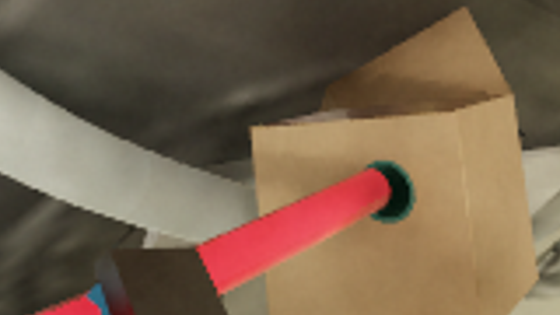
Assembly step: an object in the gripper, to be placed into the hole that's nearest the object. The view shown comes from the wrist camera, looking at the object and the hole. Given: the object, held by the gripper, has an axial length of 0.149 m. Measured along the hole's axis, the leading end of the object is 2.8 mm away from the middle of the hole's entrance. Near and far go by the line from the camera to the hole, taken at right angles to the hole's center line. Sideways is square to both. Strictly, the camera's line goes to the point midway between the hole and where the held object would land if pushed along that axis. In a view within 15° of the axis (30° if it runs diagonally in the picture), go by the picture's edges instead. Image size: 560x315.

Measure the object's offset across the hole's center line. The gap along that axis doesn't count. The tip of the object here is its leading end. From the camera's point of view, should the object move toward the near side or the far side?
Toward the near side.
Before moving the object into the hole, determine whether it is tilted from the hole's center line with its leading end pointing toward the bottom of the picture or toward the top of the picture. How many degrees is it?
up, 0.9 degrees
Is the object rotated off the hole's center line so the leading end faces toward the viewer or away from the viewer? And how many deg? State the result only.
away, 0.4 degrees
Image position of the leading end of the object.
(370, 189)
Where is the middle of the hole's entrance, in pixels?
(385, 191)
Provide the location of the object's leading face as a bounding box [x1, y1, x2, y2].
[351, 168, 390, 210]
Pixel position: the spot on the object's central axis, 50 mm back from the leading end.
(265, 240)
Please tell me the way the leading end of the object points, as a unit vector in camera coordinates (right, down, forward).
[0.45, 0.06, 0.89]
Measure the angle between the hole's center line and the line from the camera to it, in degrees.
25.3 degrees
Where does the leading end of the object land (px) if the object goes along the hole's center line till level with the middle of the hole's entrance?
(375, 187)
